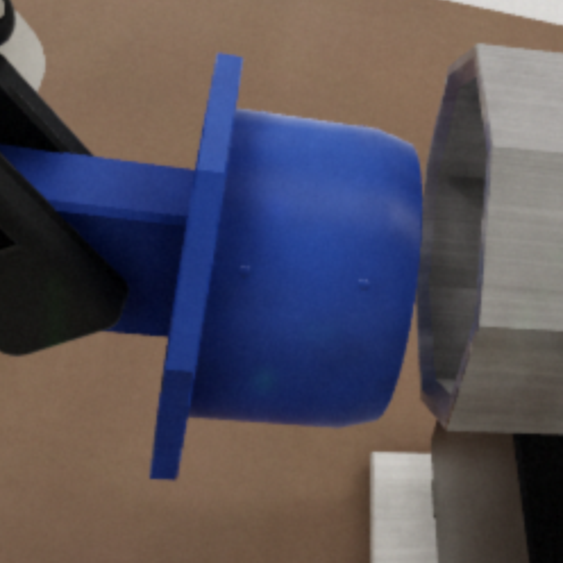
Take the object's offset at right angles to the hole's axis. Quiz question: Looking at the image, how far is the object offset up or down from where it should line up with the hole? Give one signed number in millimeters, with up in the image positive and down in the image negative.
-8 mm
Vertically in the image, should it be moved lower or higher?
Higher
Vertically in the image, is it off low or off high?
Low
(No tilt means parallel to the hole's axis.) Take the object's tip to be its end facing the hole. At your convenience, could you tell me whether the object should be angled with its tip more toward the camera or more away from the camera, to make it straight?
Toward
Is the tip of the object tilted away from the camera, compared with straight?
Yes
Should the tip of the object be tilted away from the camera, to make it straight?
No
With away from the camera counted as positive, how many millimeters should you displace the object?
-8 mm
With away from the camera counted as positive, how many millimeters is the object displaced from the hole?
8 mm
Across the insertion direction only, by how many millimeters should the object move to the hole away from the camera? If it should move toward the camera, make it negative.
-8 mm
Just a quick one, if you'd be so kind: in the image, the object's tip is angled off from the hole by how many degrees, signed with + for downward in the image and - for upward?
+3°
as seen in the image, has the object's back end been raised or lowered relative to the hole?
it's been raised.
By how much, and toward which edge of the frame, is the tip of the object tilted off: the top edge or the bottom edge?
3° toward the bottom edge
